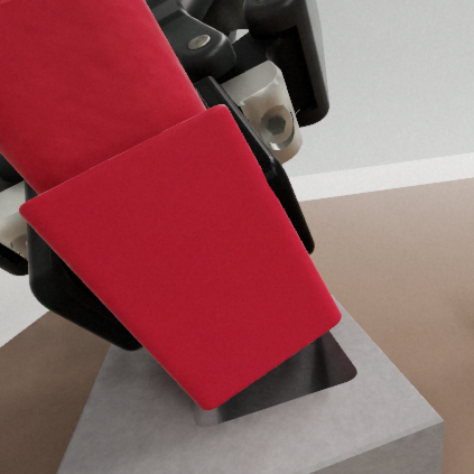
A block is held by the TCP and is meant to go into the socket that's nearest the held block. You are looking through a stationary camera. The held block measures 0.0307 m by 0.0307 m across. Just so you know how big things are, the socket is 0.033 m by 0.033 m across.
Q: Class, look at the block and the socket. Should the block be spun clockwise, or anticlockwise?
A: clockwise
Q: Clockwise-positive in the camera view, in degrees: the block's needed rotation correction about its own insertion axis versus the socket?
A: 6°
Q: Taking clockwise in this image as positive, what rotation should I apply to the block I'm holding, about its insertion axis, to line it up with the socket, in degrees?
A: +6°
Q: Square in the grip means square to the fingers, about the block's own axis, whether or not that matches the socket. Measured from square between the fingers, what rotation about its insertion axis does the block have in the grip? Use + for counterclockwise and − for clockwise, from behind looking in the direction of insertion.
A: 7°
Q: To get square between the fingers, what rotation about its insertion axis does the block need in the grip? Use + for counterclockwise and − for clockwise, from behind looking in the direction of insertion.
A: -7°
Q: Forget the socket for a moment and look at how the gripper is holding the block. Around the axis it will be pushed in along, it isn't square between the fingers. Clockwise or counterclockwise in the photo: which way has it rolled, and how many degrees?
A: counterclockwise, 7 degrees
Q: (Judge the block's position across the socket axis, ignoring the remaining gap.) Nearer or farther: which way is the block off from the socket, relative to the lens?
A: Nearer
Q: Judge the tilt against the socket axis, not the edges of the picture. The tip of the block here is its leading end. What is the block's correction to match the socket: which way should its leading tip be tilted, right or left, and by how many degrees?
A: Left, 18 degrees
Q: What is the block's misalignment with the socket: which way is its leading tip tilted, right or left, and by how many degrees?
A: Right, 18 degrees
